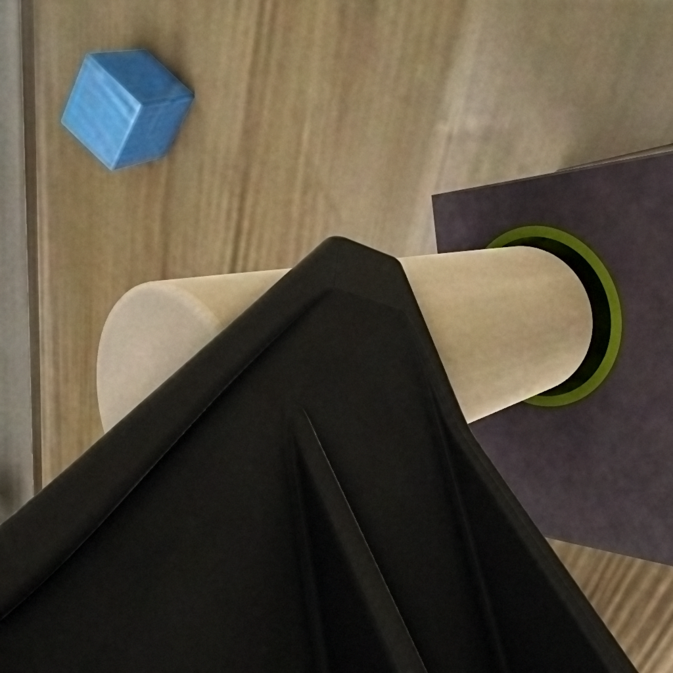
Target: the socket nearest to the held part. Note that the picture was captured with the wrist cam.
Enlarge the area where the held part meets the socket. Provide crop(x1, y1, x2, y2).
crop(323, 130, 673, 480)
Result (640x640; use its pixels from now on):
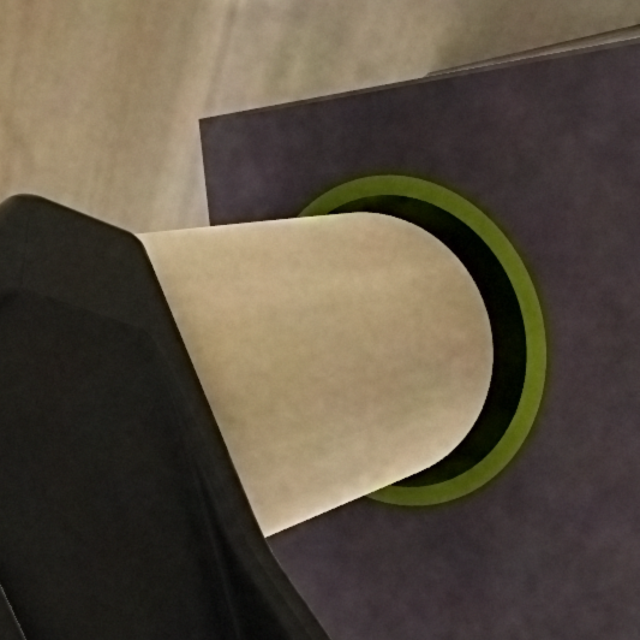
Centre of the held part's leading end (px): [367, 346]
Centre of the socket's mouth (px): [389, 342]
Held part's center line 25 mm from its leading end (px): [247, 377]
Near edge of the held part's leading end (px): [492, 313]
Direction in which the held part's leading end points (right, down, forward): [0.66, -0.14, 0.74]
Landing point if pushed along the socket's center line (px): [387, 340]

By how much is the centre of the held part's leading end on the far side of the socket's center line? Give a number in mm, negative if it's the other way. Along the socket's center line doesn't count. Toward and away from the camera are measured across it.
+0.2

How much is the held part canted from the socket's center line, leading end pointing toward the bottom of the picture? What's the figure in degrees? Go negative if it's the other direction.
0

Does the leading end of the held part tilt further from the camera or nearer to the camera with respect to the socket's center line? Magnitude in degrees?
Further, 6 degrees

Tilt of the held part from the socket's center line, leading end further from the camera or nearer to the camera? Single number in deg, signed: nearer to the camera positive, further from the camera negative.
-6
